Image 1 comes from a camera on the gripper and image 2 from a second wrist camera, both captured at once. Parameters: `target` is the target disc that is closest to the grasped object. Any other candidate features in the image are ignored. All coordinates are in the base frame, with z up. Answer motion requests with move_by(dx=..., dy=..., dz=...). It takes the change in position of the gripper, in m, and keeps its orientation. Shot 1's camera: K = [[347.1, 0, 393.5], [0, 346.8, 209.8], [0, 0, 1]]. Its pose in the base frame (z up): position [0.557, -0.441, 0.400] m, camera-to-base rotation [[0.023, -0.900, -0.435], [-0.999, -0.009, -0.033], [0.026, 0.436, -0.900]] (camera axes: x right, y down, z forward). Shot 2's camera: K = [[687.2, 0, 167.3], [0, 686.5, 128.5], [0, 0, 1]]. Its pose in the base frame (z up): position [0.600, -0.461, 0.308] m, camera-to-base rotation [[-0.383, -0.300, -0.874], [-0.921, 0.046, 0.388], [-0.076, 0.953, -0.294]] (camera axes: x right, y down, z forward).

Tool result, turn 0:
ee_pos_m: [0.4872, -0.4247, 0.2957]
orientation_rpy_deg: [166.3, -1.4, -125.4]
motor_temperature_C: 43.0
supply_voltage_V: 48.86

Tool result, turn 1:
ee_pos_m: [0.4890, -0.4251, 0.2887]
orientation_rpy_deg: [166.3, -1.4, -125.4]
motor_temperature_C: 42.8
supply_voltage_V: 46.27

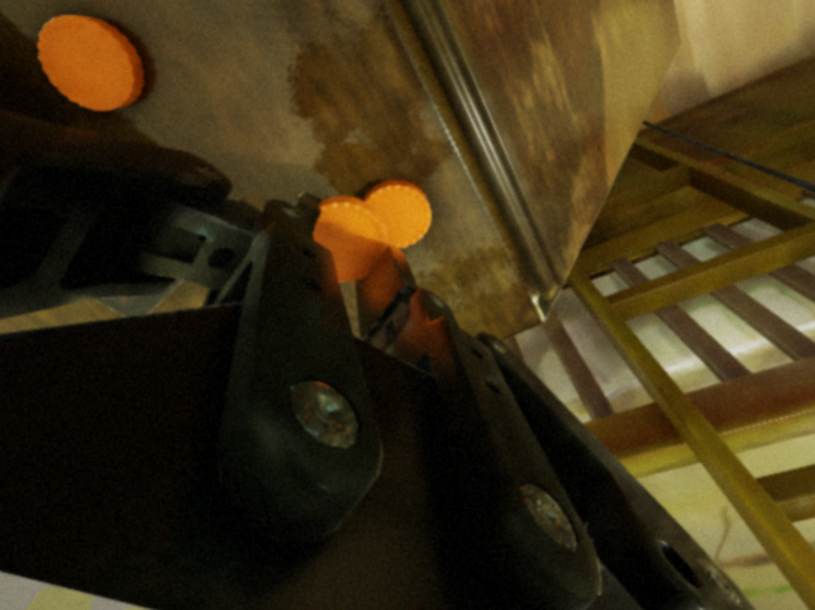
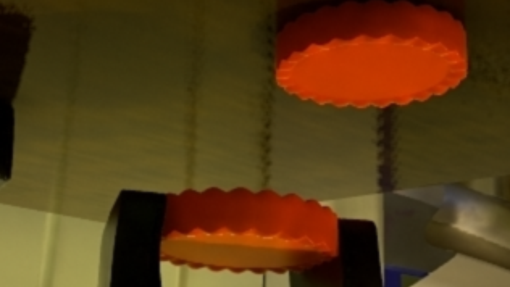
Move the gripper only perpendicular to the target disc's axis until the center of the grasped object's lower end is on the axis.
move_by(dx=-0.0054, dy=-0.0203, dz=0.0000)
